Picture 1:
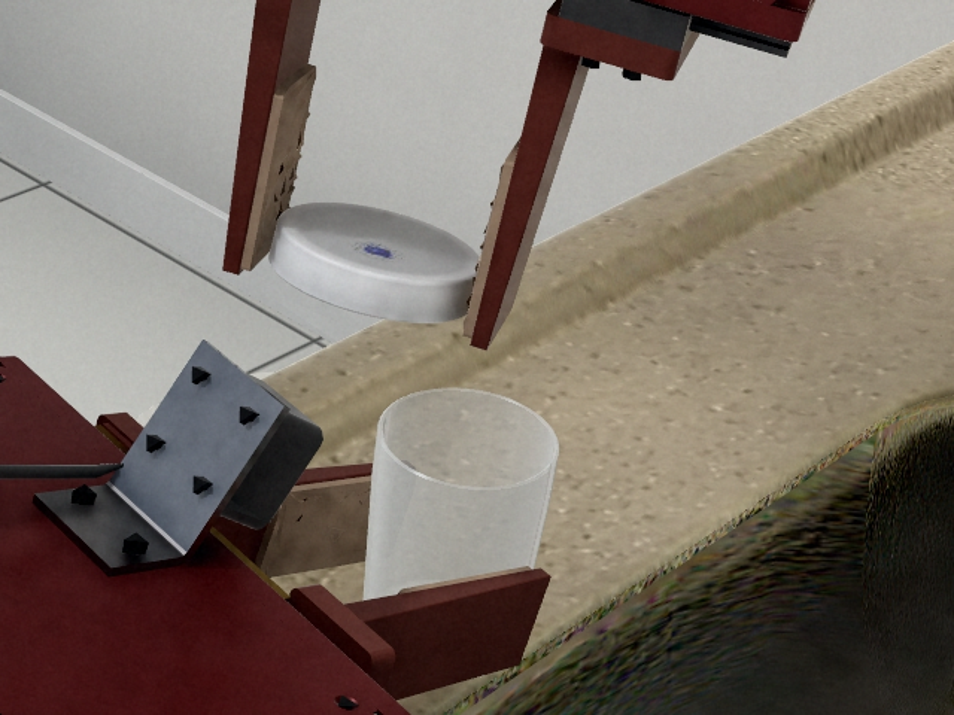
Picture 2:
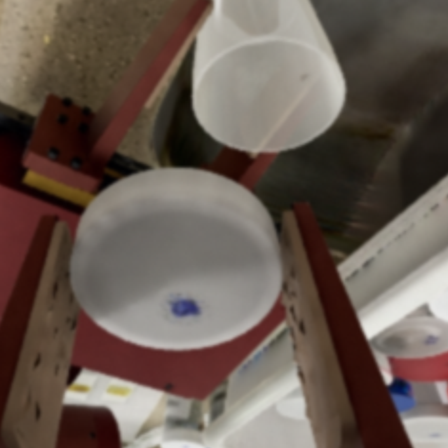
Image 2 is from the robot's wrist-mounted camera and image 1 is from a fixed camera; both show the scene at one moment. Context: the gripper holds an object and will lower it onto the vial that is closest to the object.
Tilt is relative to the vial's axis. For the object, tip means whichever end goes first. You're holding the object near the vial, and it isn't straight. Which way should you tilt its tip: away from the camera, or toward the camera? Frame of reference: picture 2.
toward
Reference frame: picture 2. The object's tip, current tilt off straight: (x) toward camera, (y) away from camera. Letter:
y
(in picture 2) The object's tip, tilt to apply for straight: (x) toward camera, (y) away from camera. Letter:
x
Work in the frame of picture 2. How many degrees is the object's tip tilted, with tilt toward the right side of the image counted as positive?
-4.5°
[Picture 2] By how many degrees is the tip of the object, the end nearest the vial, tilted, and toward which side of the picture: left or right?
4.5° to the left
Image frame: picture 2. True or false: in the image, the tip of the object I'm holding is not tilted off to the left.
False
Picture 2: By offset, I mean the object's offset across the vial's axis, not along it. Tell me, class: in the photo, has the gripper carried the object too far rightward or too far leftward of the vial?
It has carried it too far leftward.
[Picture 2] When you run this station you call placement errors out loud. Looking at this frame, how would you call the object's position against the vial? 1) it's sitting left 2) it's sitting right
1
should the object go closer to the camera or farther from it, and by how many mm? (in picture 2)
closer to the camera, 8.6 mm
